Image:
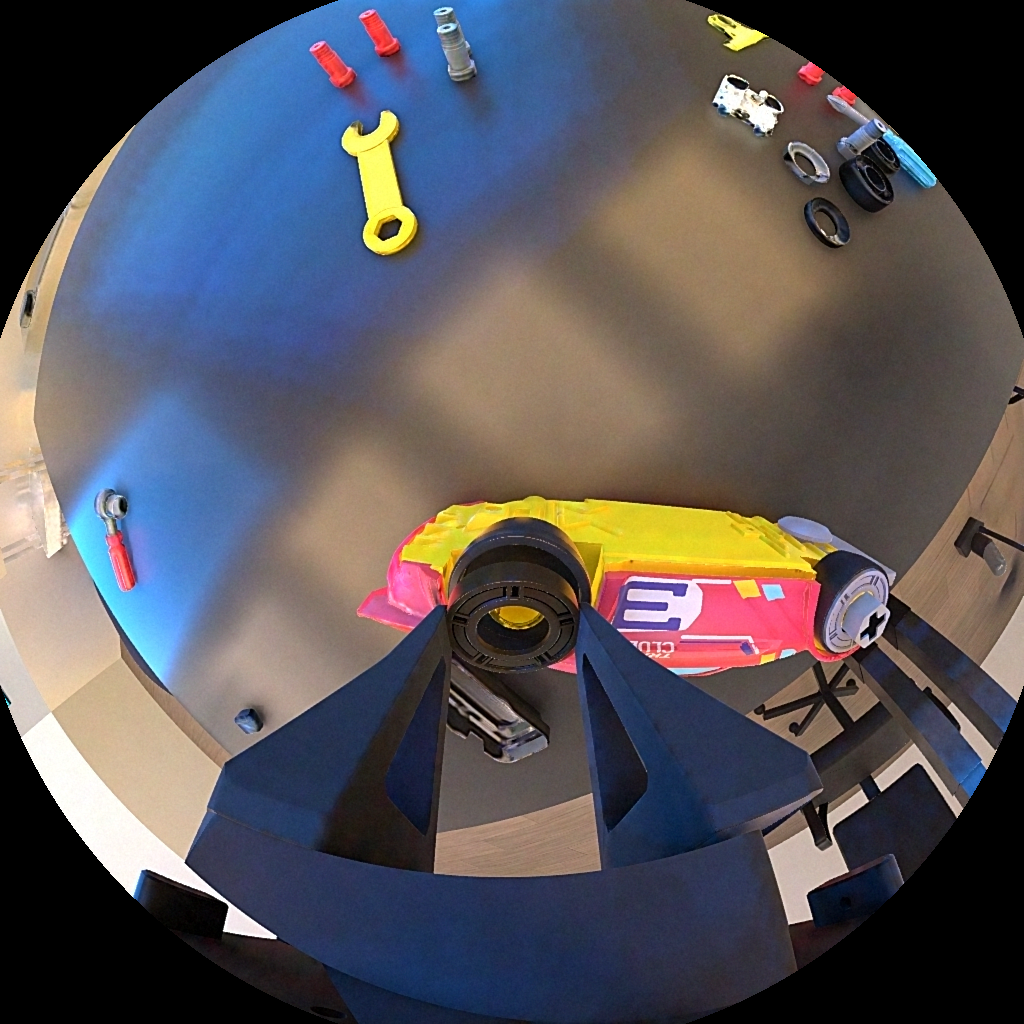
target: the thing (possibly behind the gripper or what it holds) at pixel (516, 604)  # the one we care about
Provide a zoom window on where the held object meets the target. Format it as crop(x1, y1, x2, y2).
crop(410, 530, 630, 750)
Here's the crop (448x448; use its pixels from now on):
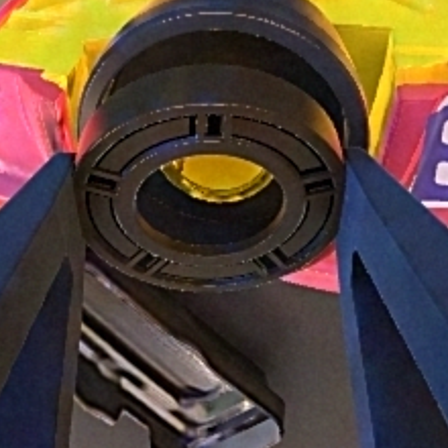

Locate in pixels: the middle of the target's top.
(217, 150)

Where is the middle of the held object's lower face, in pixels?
(209, 167)

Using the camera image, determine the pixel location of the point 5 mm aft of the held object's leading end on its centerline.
(209, 192)

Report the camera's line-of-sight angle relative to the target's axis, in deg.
31

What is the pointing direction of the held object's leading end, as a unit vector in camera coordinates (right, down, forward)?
[-0.01, -0.49, 0.87]

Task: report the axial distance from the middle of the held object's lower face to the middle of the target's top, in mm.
8.4

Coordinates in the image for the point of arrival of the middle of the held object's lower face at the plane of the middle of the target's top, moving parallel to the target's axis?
(215, 139)

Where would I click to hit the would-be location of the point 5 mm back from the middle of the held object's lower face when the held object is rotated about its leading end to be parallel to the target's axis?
(205, 185)

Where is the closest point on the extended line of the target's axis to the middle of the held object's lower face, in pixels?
(211, 179)

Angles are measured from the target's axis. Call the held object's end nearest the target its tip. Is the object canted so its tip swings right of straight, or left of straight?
Left

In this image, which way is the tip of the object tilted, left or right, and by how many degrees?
Left, 9 degrees

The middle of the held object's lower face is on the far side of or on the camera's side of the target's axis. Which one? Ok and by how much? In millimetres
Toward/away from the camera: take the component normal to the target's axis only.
1.9 mm to the camera's side

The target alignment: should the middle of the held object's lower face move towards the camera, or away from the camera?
Away

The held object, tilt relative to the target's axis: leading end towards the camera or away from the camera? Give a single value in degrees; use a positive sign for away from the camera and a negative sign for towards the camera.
-12

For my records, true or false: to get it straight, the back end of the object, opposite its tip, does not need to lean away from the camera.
True
